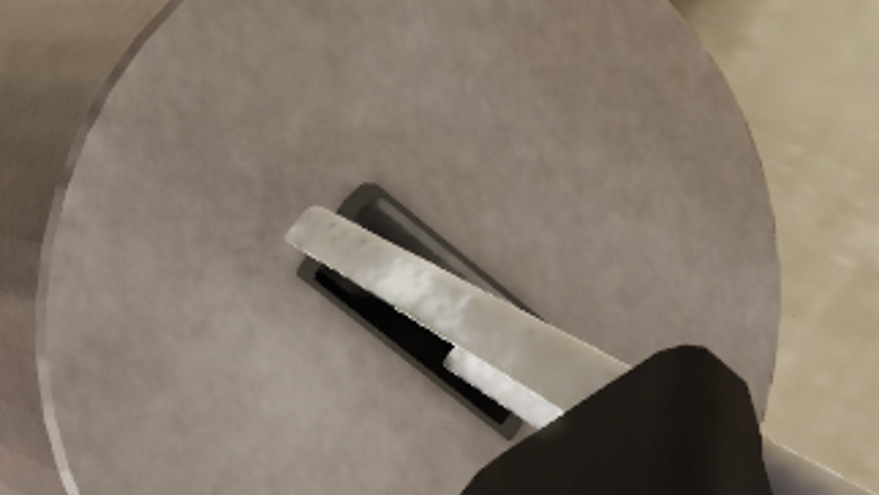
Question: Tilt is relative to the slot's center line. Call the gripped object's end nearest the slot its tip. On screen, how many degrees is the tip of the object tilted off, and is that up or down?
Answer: 6°, up

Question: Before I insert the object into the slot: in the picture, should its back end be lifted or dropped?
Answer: Lifted

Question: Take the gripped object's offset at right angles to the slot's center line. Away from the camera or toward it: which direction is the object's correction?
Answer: Away from the camera.

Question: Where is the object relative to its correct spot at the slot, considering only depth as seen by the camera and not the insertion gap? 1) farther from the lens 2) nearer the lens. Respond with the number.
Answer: 2

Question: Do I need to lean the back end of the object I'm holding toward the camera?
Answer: No.

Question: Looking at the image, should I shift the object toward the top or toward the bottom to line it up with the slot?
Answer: Shift it toward the bottom of the image.

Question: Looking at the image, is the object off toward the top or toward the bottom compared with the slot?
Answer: It's off toward the top of the image.
